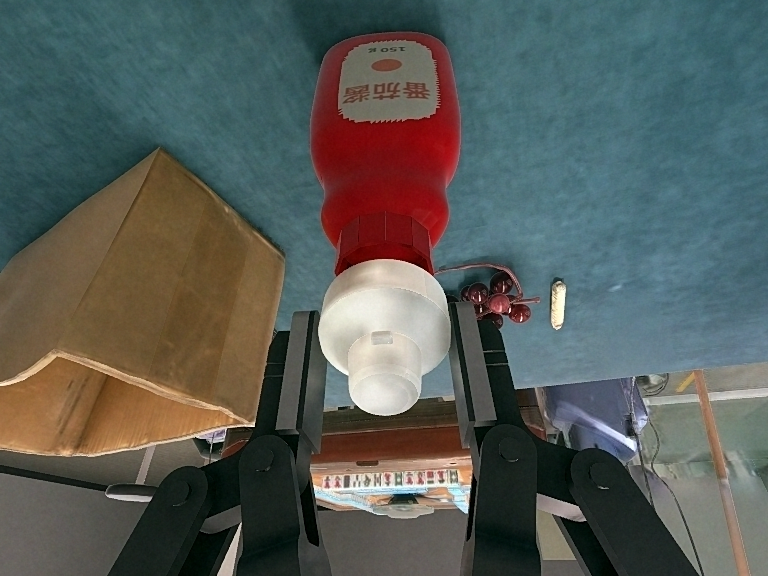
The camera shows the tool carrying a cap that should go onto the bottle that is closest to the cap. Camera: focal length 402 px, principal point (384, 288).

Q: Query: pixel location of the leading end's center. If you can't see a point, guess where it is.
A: (385, 310)

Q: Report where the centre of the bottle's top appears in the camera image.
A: (384, 273)

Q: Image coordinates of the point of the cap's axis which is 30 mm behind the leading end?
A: (384, 379)

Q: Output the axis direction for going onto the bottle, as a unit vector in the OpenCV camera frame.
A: [0.01, -0.82, 0.57]

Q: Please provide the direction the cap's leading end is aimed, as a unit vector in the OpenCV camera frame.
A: [0.00, -0.60, 0.80]

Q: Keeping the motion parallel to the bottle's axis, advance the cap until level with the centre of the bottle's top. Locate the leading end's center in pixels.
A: (385, 273)

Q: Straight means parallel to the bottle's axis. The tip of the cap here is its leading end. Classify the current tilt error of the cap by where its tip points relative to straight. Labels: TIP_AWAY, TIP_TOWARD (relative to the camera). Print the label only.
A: TIP_AWAY

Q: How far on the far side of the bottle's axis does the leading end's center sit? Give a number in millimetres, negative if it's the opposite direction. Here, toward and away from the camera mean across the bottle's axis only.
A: 0.0
